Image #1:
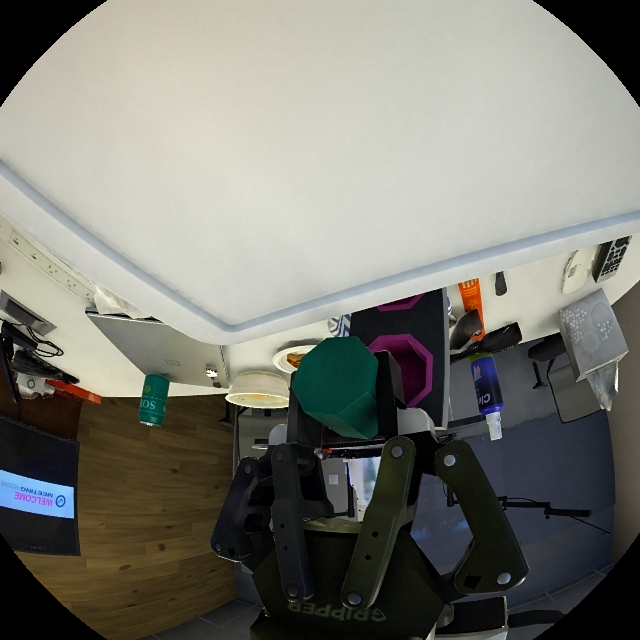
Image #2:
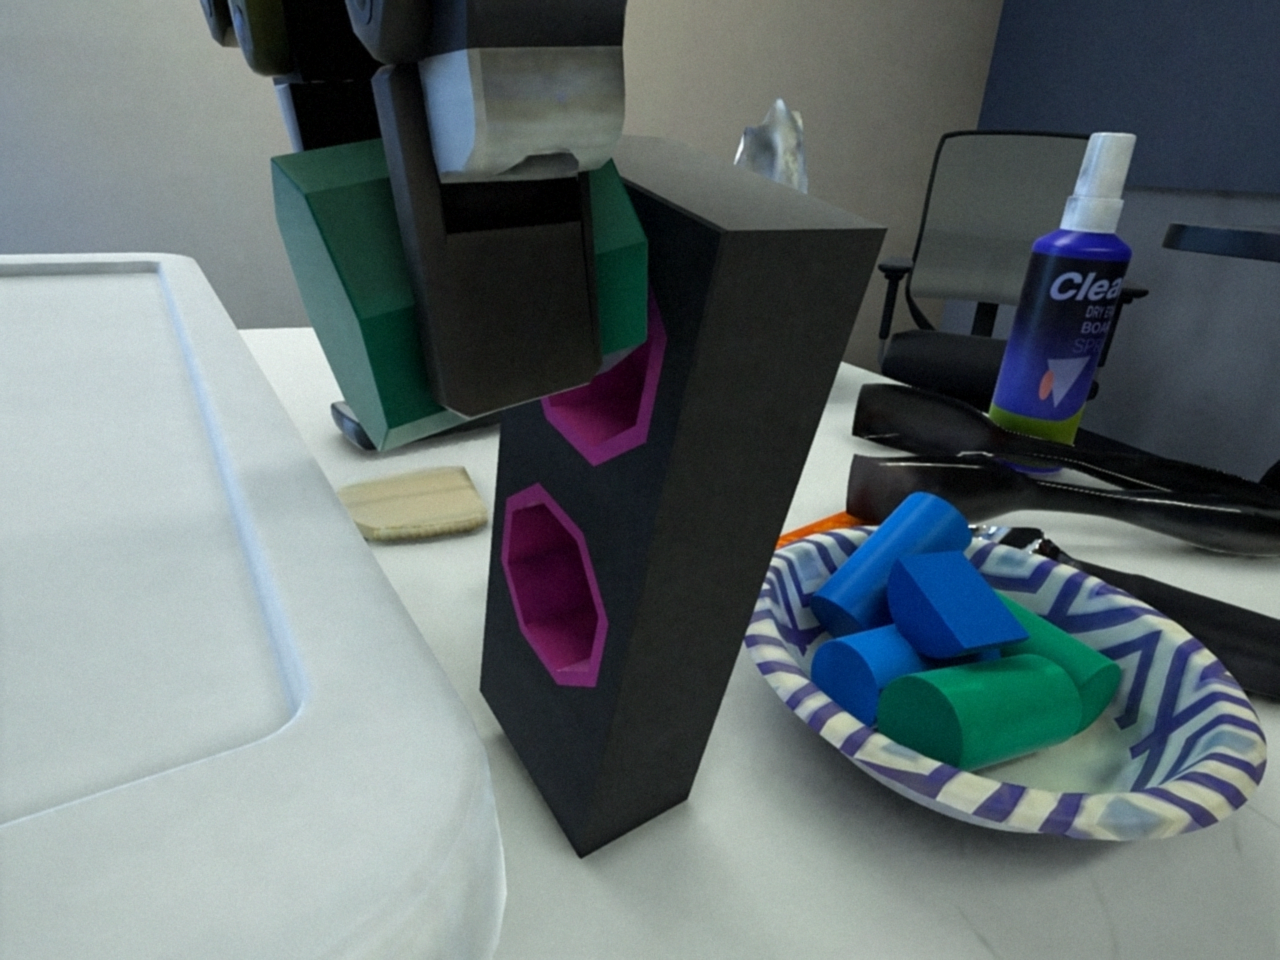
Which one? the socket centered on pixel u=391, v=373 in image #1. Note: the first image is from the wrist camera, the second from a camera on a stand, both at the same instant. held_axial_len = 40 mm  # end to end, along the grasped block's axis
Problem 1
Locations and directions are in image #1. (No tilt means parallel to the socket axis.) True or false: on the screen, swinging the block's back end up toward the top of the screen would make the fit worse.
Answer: True
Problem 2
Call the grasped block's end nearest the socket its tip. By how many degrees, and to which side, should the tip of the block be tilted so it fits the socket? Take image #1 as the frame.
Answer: 2° to the right
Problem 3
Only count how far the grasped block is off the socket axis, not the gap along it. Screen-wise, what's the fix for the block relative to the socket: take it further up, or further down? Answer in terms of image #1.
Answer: Take it further up on the screen.
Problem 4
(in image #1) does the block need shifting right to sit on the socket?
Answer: yes
